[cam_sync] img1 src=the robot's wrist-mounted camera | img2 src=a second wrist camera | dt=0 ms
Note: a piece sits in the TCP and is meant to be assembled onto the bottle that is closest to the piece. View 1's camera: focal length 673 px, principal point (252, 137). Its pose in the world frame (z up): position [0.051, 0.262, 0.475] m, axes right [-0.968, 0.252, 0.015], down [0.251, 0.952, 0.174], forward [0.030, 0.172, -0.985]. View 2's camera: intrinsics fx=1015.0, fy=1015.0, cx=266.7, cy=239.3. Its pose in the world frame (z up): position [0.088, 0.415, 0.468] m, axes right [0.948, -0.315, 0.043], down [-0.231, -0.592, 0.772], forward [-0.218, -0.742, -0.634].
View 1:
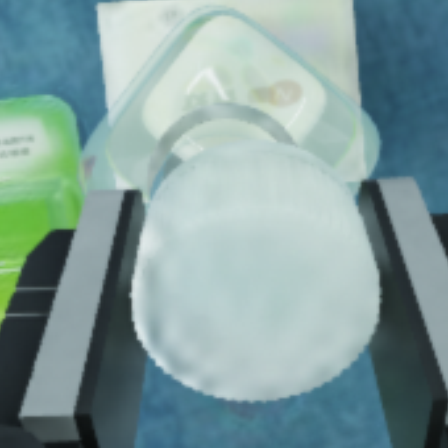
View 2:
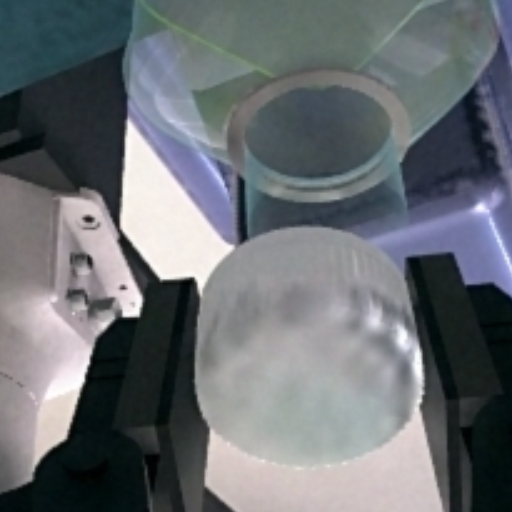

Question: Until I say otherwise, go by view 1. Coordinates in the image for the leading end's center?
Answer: (252, 235)
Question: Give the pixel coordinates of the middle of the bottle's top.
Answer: (226, 182)
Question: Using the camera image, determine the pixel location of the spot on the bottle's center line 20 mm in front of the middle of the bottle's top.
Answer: (223, 211)
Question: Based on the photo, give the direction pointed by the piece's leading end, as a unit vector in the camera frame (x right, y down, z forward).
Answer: [-0.03, -0.43, 0.90]
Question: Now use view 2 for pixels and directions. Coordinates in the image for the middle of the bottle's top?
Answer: (318, 141)
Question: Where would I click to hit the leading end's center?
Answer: (305, 312)
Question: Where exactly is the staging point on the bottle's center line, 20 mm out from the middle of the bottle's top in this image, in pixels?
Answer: (328, 230)
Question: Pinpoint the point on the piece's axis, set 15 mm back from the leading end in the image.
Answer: (308, 380)
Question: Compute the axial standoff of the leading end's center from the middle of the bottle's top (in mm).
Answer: 35.1 mm
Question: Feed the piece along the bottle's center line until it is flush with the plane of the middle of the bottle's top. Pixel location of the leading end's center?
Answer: (291, 146)
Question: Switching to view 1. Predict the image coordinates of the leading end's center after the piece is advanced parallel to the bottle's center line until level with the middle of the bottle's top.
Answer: (250, 179)
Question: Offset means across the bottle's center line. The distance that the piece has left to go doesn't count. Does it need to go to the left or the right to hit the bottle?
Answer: left
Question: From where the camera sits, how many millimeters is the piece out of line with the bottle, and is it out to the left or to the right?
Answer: 4.7 mm, to the right
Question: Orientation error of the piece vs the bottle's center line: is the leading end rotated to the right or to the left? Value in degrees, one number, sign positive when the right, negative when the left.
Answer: -1
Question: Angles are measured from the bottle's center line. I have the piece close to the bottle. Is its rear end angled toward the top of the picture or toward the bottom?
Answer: Bottom
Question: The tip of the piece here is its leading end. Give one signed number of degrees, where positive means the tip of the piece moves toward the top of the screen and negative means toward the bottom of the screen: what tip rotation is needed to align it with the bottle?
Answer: -16
